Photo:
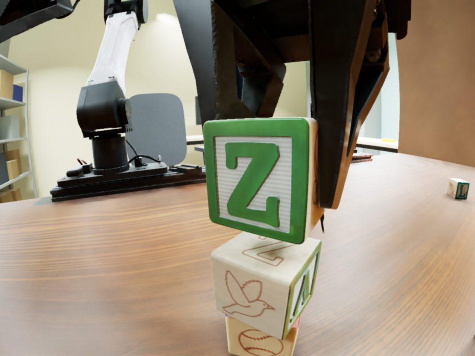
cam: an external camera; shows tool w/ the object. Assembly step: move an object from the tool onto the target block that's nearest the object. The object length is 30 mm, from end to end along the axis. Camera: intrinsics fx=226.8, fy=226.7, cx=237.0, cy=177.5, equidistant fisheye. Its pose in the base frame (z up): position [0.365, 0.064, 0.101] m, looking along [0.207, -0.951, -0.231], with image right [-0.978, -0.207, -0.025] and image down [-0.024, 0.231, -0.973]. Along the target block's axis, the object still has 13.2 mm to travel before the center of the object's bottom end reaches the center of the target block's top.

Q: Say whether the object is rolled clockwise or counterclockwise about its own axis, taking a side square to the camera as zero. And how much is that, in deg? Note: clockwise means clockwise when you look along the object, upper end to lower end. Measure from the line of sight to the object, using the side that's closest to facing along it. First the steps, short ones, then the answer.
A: Across its lower end, its midline runs from (236, 207) to (319, 223)
Square to the camera, that would run from (229, 213) to (320, 214)
So it's rolled about 25° clockwise
=> 25° clockwise
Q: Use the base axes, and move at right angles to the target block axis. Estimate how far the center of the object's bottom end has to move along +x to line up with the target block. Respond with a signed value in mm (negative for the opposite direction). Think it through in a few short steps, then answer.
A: Move right ≈ -1.4 mm, along [-1.00, -0.05, 0.00]
Move farther from the camera ≈ 2.1 mm, along [0.05, -1.00, 0.00]
x: -1.4 × -1.0 + 2.1 × 0.05 = 1.5 mm
=> 1.5
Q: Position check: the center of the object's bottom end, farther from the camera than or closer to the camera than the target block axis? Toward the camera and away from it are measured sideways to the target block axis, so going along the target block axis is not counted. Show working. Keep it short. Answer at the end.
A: Lower end at (274, 214), target block at (269, 246)
Gap along the axis ≈ 13.2 mm
Pushed straight on, it lands at (273, 249)
Its miss has a component of 3.0 px closer to the camera
Scale that way ≈ 1.45 px/mm
Offset = 3.0 / 1.45 = 2.1 mm
=> Closer
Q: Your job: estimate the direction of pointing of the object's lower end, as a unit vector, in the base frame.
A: [-0.01, -0.01, -1.00]
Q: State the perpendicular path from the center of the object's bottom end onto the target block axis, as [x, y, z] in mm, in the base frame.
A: [1.5, -2.0, 0.0]
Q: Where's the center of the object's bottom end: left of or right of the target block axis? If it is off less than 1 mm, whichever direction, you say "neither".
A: Right
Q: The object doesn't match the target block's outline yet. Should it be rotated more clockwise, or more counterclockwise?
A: It should be rotated more clockwise.
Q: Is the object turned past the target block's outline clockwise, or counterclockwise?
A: counterclockwise
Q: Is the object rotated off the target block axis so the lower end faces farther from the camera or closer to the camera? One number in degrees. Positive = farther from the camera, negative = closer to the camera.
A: 1
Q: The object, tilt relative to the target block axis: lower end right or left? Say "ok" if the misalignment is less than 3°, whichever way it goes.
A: ok
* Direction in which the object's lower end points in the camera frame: [0.04, 0.97, 0.24]
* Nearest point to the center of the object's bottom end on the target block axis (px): (270, 212)
